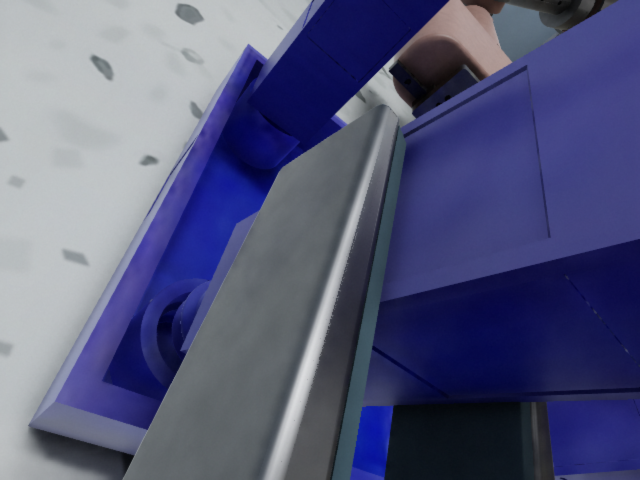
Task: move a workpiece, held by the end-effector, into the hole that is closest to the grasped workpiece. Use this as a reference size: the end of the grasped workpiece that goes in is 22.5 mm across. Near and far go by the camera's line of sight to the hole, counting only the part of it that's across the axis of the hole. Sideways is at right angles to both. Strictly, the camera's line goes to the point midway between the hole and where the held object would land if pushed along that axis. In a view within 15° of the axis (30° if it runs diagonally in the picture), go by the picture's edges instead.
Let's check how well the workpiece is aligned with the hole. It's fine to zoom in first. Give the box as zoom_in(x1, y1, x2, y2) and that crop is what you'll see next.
zoom_in(100, 100, 480, 480)
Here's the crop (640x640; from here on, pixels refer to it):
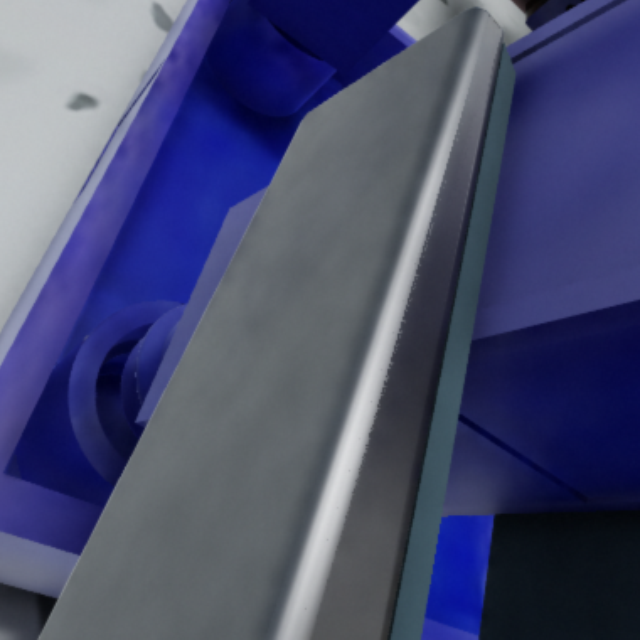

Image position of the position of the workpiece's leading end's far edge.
x=231, y=358

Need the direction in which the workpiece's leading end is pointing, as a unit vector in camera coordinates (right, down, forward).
[-0.69, 0.29, 0.67]

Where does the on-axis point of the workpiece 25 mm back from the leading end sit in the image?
x=279, y=362

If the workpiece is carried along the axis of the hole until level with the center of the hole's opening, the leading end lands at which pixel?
x=173, y=396

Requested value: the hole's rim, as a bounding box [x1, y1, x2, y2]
[95, 322, 245, 479]

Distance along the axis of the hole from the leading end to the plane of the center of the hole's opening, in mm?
3.2 mm

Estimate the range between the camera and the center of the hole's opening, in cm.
11.5 cm

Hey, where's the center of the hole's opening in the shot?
x=175, y=396

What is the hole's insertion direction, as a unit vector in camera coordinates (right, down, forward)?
[-0.63, 0.45, 0.64]

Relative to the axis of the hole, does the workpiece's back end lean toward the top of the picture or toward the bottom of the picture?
Down

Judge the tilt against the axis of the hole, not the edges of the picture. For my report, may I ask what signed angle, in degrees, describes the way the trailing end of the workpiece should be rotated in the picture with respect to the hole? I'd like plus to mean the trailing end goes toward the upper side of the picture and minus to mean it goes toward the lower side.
+9°

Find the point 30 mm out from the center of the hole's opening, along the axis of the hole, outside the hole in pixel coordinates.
x=279, y=327

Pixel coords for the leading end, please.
x=182, y=390

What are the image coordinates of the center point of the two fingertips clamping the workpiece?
x=522, y=208
